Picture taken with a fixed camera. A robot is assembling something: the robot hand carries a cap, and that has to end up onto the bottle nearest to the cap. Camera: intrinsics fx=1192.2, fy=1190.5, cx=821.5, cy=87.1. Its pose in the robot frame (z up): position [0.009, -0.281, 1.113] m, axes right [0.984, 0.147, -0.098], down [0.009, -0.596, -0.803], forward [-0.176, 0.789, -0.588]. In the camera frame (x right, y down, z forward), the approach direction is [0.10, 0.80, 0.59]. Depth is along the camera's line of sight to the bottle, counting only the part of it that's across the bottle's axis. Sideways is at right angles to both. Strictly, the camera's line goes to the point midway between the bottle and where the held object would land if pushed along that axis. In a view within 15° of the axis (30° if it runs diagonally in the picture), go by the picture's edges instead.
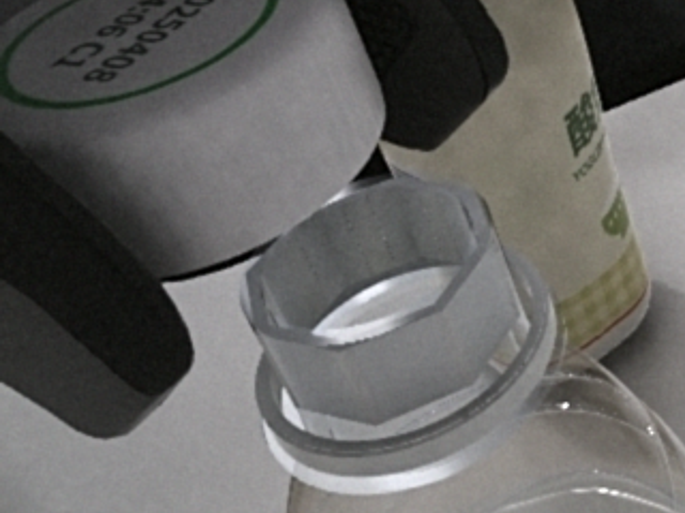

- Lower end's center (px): (211, 159)
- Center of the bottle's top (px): (367, 251)
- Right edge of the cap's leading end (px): (380, 89)
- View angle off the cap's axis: 59 degrees
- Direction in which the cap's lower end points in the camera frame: [0.10, 0.80, 0.59]
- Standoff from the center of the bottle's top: 17.8 mm
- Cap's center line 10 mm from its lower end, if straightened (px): (164, 69)
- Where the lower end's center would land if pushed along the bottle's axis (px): (283, 298)
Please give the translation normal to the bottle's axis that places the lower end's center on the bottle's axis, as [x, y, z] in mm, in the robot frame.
[5.7, 6.8, 0.0]
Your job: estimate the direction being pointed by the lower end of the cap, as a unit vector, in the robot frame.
[0.01, 0.00, -1.00]
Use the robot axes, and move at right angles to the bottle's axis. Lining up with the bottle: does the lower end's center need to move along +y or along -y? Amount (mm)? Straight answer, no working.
6.8 mm +y
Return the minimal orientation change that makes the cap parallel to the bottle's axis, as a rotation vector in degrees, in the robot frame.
[0, 0, 0]
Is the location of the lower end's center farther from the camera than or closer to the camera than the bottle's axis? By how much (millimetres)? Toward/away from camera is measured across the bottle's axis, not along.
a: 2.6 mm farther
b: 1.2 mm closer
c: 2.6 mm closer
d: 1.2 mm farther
b
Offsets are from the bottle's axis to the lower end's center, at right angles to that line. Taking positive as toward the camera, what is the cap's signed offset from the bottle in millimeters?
+1.2 mm
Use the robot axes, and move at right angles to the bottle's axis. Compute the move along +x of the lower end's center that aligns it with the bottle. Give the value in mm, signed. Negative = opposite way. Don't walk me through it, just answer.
5.7
